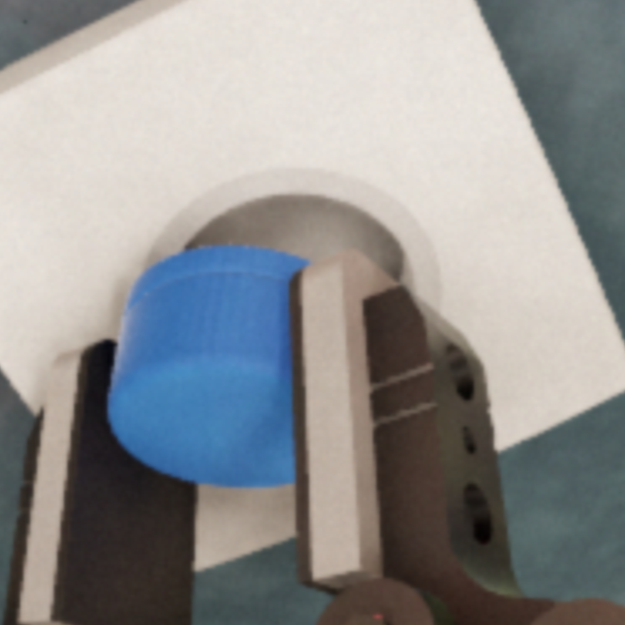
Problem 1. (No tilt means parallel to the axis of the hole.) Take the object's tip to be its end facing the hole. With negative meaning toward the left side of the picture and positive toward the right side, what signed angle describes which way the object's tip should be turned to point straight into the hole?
-8°

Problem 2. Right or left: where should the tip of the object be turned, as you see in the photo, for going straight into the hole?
left

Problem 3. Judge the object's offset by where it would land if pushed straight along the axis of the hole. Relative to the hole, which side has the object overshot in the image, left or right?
Left

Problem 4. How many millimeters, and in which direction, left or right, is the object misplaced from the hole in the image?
6 mm, left

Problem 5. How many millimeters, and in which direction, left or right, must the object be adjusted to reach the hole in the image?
6 mm, right

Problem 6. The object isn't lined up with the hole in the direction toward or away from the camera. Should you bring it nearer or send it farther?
Farther

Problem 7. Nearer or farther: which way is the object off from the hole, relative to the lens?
Nearer

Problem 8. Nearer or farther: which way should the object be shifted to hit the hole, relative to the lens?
Farther

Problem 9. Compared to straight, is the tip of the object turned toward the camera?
Yes
